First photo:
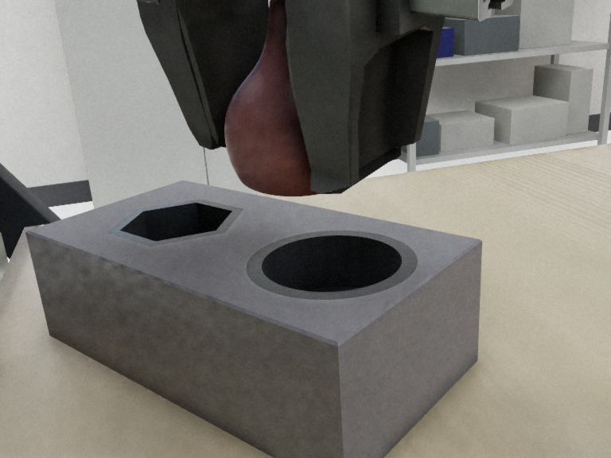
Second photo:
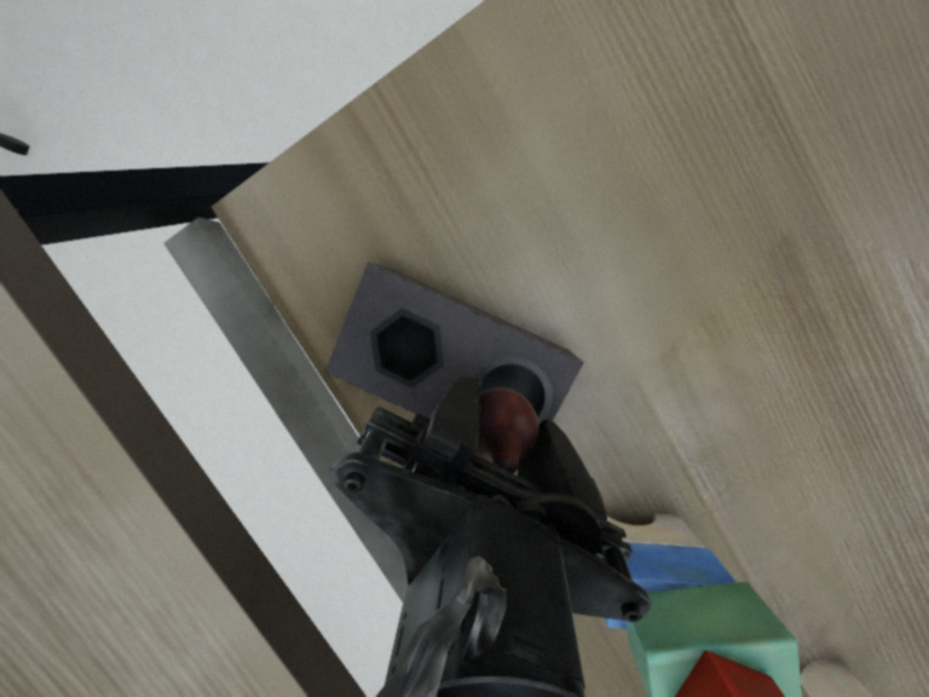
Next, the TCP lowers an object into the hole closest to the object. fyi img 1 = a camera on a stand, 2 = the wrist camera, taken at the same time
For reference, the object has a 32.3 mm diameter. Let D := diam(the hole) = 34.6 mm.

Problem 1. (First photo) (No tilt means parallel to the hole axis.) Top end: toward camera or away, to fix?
away
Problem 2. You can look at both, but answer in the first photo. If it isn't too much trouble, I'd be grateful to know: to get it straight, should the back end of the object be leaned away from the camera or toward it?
Away
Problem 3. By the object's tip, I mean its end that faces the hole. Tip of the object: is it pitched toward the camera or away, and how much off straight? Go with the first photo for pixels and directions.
Away, 9°
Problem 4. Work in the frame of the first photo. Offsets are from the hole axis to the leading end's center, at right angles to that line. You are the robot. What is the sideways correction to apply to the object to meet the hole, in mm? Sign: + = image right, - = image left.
+6.7 mm
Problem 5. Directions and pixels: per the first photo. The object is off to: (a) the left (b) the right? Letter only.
a
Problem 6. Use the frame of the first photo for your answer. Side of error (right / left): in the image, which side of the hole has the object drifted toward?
Left
